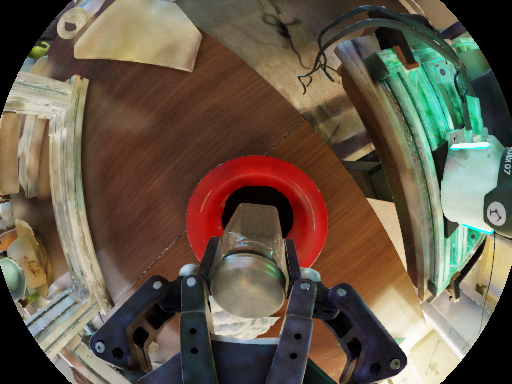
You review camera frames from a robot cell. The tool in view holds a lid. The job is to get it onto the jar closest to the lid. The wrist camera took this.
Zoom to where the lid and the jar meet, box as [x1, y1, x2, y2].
[220, 220, 330, 330]
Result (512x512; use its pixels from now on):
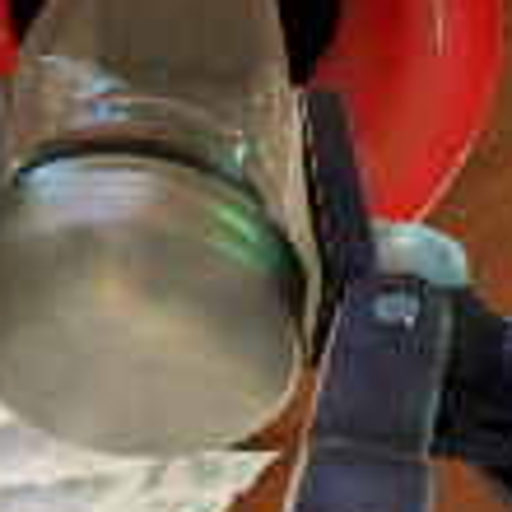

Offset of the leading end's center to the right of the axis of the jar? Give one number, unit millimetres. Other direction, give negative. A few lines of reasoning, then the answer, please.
Leading end at (138, 294), jar at (136, 273)
Gap along the axis ≈ 4.3 mm
Pushed straight on, it lands at (140, 276)
Its miss has a component of 3.9 px to the right
Scale that way ≈ 7.26 px/mm
Offset = 3.9 / 7.26 = 0.5 mm
So: 0.5

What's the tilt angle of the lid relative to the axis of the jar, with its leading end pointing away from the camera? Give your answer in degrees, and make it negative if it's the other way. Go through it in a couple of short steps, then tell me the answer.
If it were straight, the lid would be seen about 38° from end-on
It's seen about 44° from end-on
Its tail end leans 44 - 38 = 6° further from the camera, so its leading end points nearer to the camera
So: -6
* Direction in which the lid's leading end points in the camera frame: [0.04, -0.26, 0.97]
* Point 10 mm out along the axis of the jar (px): (131, 317)
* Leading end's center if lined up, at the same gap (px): (134, 291)
